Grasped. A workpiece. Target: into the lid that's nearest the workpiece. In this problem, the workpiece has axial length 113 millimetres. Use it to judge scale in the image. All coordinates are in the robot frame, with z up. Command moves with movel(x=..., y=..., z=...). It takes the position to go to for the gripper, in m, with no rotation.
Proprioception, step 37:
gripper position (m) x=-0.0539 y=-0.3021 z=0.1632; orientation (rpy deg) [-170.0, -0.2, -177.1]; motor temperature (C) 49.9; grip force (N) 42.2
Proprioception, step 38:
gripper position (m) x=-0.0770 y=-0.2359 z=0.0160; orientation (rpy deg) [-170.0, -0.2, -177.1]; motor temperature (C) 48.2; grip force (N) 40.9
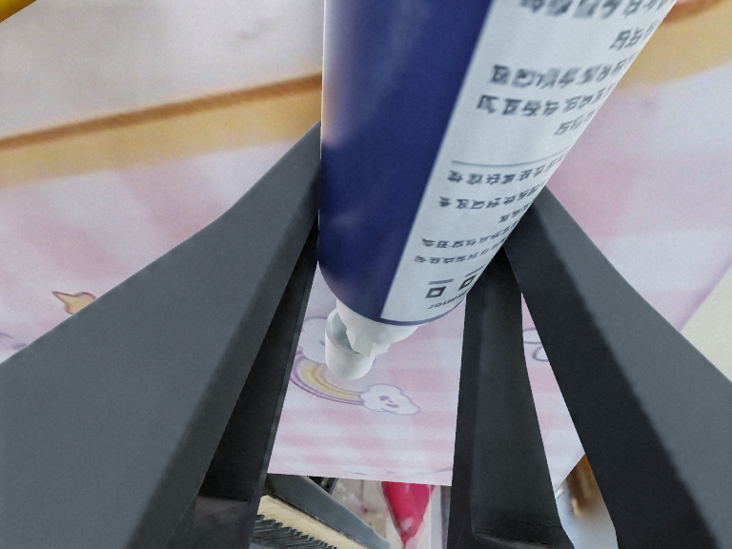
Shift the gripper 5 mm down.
movel(x=-0.0770, y=-0.2359, z=0.0110)
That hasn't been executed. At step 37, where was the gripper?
x=-0.0539 y=-0.3021 z=0.1632
